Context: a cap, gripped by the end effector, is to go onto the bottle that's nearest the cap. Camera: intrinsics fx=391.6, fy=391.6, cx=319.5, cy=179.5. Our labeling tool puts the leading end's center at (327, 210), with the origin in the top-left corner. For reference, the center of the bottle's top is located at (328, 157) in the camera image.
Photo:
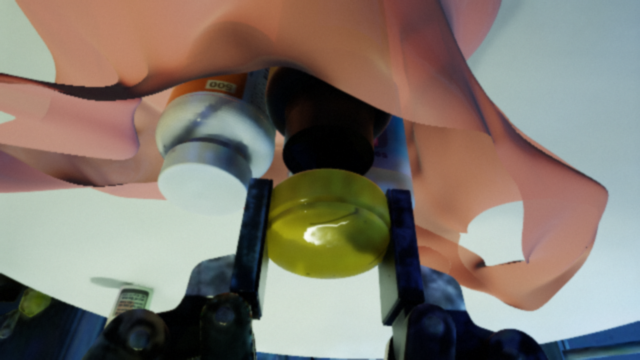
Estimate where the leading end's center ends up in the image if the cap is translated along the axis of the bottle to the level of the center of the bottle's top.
(328, 170)
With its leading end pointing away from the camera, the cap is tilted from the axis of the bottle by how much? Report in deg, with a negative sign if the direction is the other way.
+5
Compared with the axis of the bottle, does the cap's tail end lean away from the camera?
no
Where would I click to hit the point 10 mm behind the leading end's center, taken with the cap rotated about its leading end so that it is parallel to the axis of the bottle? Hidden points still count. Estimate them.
(326, 237)
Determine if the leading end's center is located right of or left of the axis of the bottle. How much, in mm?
0 mm
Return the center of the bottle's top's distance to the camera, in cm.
13.5 cm
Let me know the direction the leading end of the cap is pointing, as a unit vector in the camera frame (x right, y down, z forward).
[0.02, -0.73, 0.68]
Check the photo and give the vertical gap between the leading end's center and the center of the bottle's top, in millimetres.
17
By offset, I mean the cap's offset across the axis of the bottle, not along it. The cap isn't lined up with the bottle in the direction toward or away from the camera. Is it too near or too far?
Too far
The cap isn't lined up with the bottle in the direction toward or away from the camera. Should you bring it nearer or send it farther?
Nearer
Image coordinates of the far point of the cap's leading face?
(326, 244)
